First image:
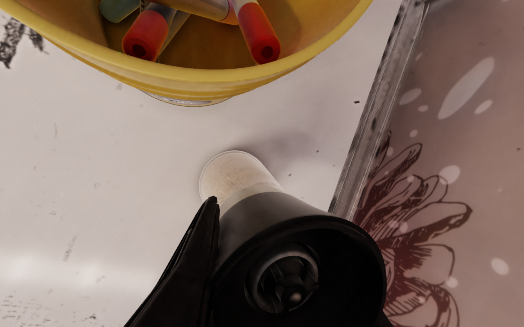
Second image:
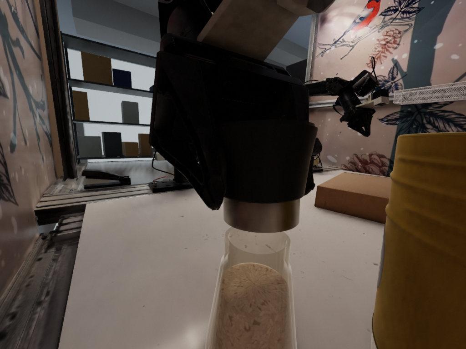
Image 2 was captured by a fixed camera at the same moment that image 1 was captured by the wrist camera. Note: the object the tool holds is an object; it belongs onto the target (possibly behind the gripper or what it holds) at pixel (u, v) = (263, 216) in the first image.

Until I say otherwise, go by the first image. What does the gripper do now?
Tilt the object's rear end 4° up in the image, pivoting on its leading end. Shift the object 7 mm right and 2 mm up in the image. Then guide it straight on.
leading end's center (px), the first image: (256, 228)
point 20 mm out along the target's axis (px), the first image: (275, 231)
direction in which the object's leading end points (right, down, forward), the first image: [-0.28, -0.21, 0.94]
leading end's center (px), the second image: (260, 217)
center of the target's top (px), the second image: (256, 236)
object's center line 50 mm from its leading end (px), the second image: (260, 137)
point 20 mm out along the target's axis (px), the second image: (258, 205)
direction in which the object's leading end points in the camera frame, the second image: [0.01, 0.99, 0.12]
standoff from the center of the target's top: 10 mm
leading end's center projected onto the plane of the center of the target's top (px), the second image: (259, 232)
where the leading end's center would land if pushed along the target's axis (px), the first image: (251, 221)
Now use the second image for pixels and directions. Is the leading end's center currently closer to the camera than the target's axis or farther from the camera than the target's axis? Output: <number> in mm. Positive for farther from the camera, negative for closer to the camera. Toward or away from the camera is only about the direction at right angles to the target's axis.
7
